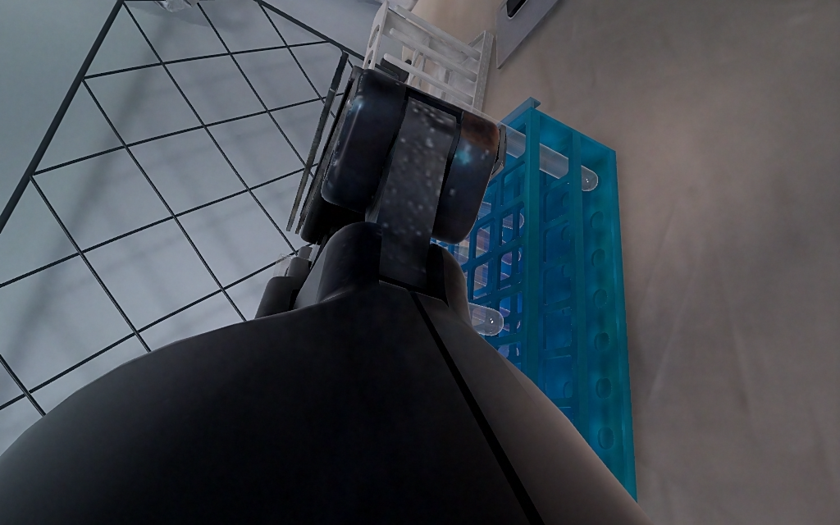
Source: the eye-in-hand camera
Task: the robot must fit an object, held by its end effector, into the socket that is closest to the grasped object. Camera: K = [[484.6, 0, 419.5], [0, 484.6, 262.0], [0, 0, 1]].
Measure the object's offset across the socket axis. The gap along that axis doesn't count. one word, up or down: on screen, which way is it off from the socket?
down
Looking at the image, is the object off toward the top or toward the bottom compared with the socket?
It's off toward the bottom of the image.
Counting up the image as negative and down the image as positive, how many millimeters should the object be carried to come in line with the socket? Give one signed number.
-5.3 mm
